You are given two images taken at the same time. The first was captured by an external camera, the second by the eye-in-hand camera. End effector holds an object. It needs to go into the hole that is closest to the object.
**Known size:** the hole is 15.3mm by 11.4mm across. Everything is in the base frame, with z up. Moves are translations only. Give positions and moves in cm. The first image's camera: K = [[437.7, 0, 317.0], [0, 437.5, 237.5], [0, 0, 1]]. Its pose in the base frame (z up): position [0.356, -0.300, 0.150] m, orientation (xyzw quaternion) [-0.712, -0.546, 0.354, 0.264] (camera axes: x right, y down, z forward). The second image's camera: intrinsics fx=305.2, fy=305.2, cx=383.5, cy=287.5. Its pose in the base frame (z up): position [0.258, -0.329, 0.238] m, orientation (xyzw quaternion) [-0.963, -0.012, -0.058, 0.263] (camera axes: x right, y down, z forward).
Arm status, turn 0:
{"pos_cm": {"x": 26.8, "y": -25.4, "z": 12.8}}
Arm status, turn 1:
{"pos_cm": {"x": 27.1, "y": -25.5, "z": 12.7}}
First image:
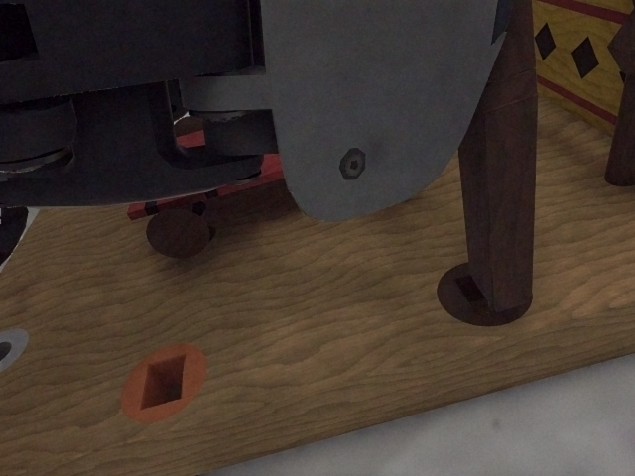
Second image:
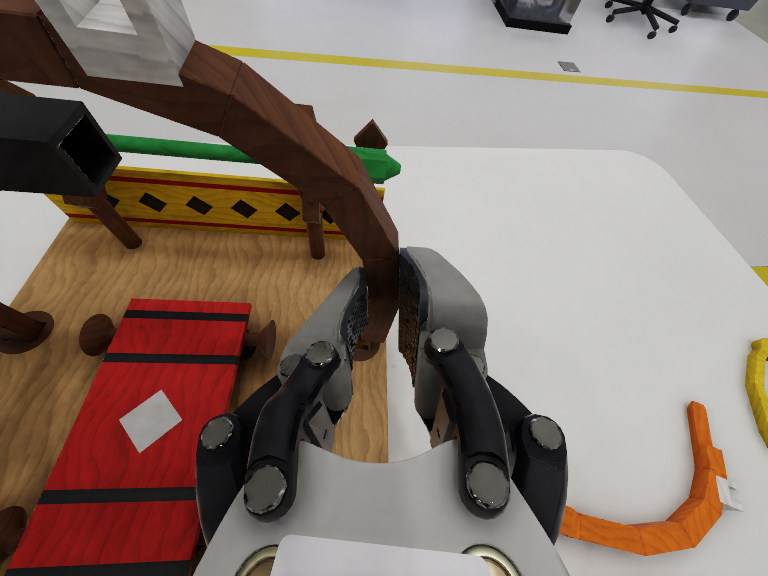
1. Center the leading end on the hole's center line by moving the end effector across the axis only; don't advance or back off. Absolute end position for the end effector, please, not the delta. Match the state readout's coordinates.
{"x": 26.3, "y": -25.6, "z": 12.7}

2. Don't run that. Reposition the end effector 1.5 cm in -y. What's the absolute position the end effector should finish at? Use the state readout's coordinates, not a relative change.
{"x": 27.1, "y": -27.0, "z": 12.7}

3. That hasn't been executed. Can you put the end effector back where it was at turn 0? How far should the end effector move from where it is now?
{"x": -0.3, "y": 0.1, "z": 0.1}
